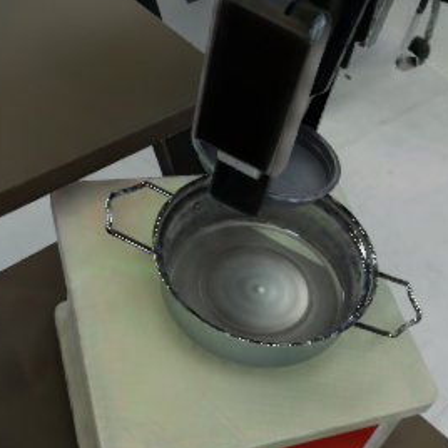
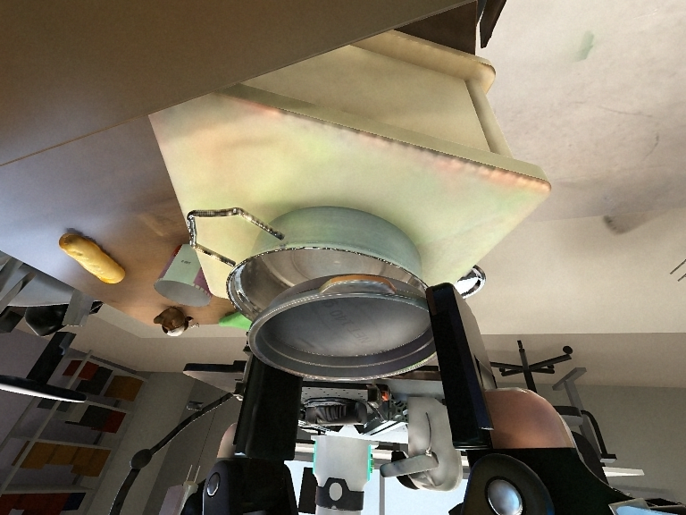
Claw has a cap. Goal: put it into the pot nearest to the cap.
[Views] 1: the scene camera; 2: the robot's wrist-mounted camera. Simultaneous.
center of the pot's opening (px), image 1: (271, 249)
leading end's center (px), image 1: (264, 164)
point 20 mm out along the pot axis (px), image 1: (281, 219)
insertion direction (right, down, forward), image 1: [-0.32, 0.60, 0.73]
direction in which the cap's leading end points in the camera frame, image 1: [-0.37, 0.69, 0.63]
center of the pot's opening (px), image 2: (331, 311)
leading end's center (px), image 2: (349, 323)
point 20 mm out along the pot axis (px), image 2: (325, 352)
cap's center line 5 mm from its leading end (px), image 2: (350, 336)
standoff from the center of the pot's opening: 19.0 mm
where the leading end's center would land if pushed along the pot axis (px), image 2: (353, 278)
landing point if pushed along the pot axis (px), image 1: (255, 194)
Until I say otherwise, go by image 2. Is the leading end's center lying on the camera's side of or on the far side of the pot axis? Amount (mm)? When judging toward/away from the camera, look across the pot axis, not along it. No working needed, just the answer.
32.3 mm to the camera's side
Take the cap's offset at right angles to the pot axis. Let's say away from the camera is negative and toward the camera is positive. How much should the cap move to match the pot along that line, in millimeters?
-32.3 mm
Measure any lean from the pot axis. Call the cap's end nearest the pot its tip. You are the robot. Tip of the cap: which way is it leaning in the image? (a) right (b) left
b
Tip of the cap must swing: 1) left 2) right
2
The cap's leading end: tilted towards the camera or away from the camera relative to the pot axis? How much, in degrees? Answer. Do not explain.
4.8° away
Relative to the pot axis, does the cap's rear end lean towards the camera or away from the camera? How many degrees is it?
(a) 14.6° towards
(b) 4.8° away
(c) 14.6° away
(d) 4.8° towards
d
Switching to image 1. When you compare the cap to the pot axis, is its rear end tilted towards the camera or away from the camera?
away
